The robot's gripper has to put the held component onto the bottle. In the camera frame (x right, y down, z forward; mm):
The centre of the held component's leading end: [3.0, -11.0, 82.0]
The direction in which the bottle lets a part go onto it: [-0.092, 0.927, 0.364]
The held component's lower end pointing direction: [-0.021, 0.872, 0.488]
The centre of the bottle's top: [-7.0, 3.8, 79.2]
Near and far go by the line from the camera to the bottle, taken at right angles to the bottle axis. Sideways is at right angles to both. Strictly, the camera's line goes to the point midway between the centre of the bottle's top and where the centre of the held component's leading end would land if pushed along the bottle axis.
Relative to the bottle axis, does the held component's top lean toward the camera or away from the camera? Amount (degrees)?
toward, 7.9°
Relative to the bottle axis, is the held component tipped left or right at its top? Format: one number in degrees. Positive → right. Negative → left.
-4.0
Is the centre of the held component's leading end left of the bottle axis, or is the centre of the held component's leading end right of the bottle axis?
right
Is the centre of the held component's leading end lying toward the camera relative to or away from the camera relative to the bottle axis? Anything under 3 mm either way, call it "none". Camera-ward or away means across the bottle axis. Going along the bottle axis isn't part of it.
away
